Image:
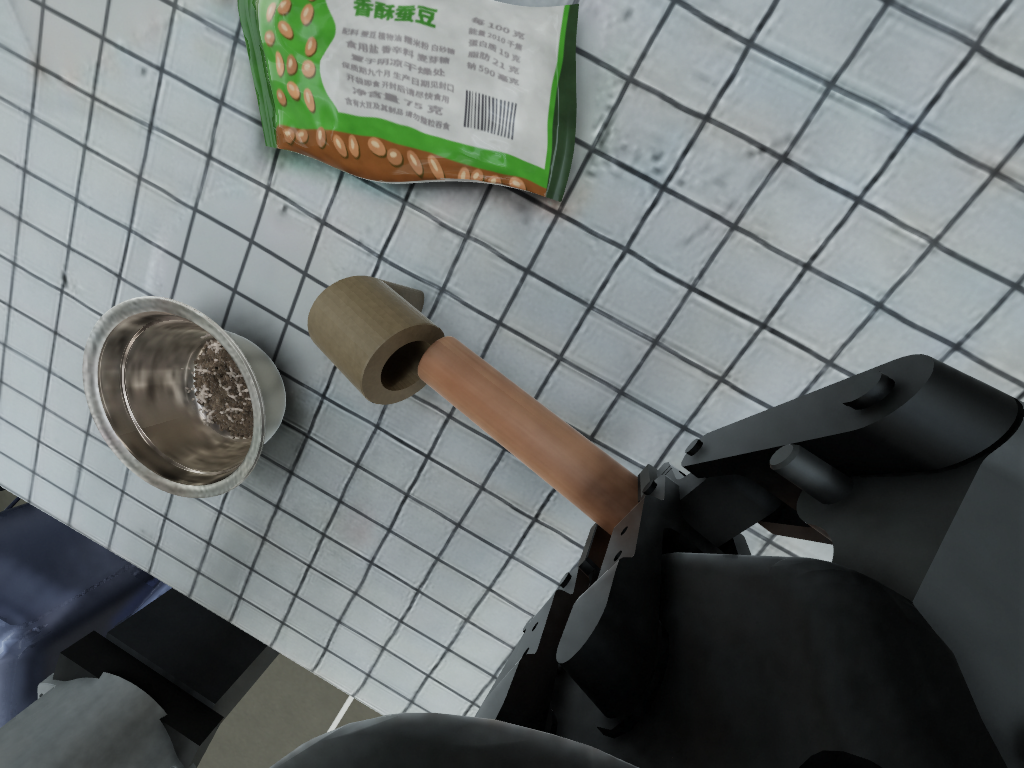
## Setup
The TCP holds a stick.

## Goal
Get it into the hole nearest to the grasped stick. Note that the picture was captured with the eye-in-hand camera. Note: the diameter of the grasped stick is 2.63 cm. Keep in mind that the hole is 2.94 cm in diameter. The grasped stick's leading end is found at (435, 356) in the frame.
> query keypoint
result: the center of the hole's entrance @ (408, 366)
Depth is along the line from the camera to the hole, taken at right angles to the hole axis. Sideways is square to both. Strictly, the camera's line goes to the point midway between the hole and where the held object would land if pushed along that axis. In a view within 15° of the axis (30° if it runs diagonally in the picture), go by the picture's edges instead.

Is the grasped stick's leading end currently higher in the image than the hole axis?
Yes
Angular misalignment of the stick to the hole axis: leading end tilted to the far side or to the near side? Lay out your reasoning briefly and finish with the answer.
If it were straight, the stick would be seen about 57° from end-on
It's seen about 65° from end-on
Its rear end leans 65 - 57 = 8° to the far side, so its leading end points to the near side
Answer: Near side
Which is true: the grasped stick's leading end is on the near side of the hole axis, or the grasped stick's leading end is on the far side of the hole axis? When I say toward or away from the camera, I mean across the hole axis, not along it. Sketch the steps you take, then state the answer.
Leading end at (435, 356), hole at (408, 366)
Gap along the axis ≈ 4.4 mm
Pushed straight in, it lands at (430, 351)
Its miss has a component of 4.9 px to the far side
Scale that way ≈ 1.21 px/mm
Offset = 4.9 / 1.21 = 4.0 mm
Answer: Far side
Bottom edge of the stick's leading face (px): (418, 376)
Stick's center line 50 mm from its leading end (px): (514, 418)
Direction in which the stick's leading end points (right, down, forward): [-0.78, -0.60, 0.19]
